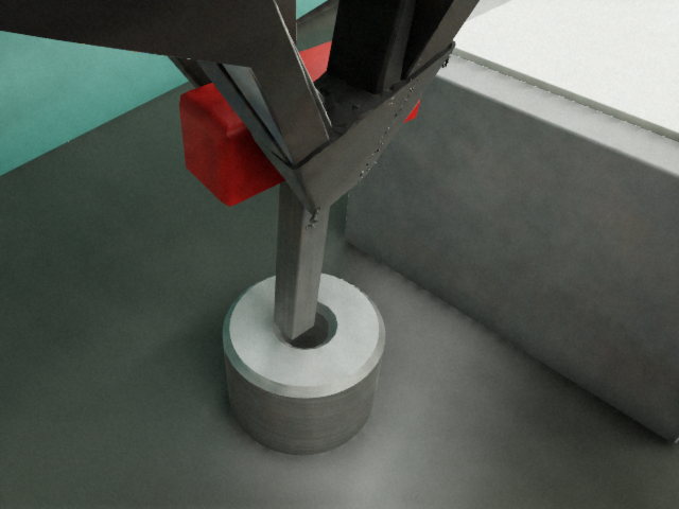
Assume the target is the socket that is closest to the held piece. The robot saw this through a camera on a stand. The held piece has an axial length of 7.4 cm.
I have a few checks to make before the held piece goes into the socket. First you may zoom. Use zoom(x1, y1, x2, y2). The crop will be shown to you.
zoom(200, 200, 420, 420)
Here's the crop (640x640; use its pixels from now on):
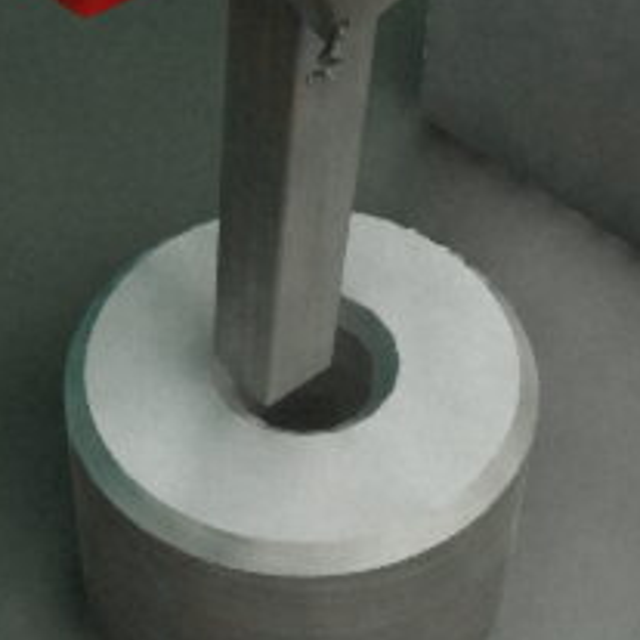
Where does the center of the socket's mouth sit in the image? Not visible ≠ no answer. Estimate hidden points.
[304, 359]
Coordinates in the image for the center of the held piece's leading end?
[272, 358]
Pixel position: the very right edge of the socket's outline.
[393, 361]
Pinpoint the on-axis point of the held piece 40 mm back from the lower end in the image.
[301, 38]
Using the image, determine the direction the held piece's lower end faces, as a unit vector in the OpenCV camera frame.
[-0.11, 0.66, 0.74]
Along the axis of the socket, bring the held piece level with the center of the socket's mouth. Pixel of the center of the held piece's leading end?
[271, 390]
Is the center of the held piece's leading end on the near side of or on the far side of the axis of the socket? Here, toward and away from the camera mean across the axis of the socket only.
near side
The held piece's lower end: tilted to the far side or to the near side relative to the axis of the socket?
far side
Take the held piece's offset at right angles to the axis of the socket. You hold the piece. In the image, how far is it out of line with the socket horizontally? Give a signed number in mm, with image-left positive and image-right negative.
+2.9 mm
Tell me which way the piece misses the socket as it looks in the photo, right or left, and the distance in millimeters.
Left, 2.9 millimeters
